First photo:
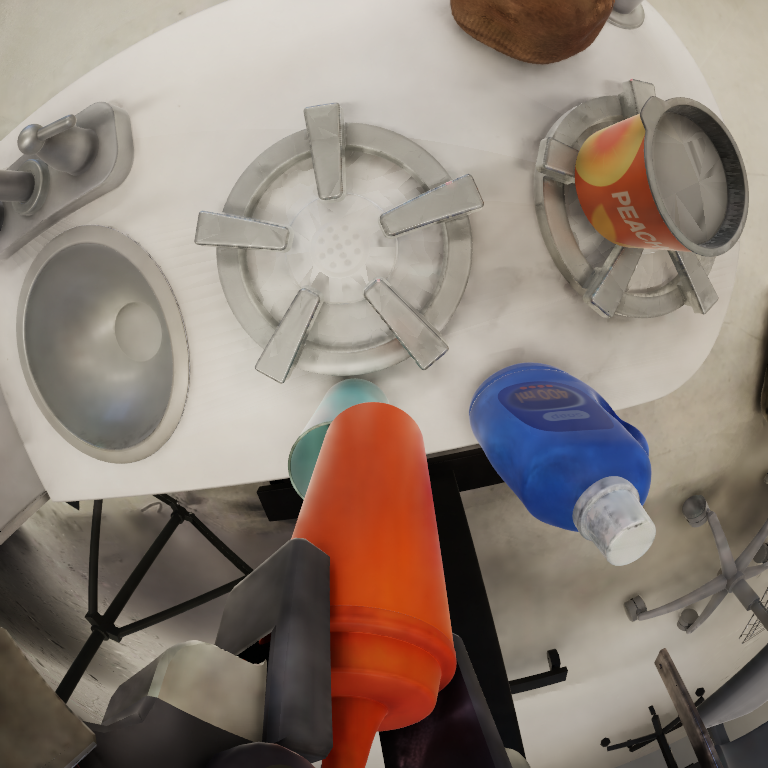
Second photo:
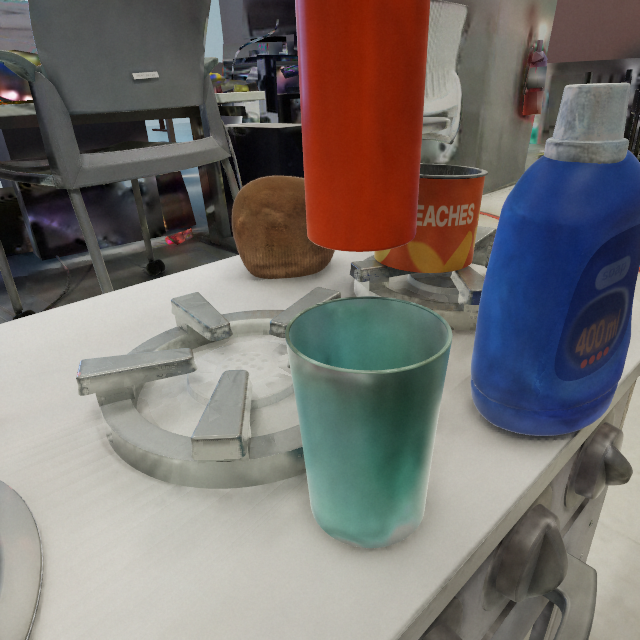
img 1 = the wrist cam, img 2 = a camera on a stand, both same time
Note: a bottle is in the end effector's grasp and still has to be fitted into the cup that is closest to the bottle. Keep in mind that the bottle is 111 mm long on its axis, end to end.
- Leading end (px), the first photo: [374, 446]
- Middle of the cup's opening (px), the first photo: [343, 472]
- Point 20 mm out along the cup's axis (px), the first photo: [337, 500]
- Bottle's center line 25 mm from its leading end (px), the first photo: [370, 488]
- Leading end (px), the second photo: [361, 235]
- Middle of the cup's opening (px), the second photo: [367, 328]
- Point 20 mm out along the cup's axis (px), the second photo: [367, 261]
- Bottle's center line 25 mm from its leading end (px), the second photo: [361, 152]
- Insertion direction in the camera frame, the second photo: [0.04, 0.90, 0.44]
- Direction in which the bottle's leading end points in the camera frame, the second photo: [0.03, 0.89, 0.45]
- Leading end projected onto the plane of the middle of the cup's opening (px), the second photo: [361, 292]
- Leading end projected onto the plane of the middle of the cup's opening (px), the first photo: [376, 423]
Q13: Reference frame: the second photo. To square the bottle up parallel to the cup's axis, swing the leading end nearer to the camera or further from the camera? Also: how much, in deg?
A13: Nearer, 1°
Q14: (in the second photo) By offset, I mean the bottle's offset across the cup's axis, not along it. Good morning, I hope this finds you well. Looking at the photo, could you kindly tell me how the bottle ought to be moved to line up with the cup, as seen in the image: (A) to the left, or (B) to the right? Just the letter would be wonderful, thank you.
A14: B
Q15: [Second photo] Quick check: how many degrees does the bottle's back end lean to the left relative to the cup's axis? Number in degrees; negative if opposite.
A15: 0
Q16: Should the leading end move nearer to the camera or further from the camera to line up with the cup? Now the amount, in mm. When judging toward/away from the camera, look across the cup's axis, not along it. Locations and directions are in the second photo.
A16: Nearer, 26.4 mm
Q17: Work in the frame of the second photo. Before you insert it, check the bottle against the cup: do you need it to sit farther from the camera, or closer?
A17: Closer
